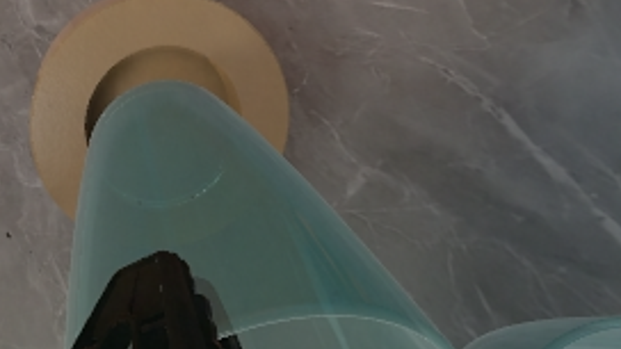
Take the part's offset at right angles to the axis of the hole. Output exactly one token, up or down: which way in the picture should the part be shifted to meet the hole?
up

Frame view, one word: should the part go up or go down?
up

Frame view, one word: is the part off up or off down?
down

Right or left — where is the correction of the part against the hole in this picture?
Right

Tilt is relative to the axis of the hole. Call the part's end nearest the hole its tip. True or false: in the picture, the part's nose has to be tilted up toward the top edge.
False

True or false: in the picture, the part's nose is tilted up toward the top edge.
True

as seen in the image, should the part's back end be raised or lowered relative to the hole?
it should be raised.
